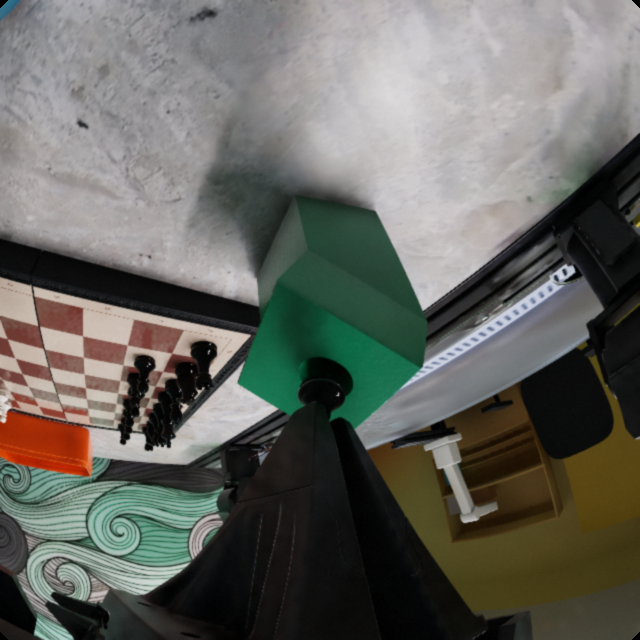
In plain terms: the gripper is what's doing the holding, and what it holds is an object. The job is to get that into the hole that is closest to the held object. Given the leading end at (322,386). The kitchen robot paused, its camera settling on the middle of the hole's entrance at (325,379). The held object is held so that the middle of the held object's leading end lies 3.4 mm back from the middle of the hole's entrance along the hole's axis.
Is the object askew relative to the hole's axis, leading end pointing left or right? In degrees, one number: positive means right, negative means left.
-16
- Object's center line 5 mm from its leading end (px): (321,398)
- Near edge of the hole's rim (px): (334,360)
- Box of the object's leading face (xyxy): [300, 372, 344, 399]
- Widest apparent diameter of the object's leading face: 44 px
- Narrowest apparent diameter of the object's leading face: 26 px
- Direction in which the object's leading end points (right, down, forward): [0.07, -0.65, 0.76]
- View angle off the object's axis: 53°
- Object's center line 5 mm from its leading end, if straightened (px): (317,396)
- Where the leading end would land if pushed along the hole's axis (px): (325,379)
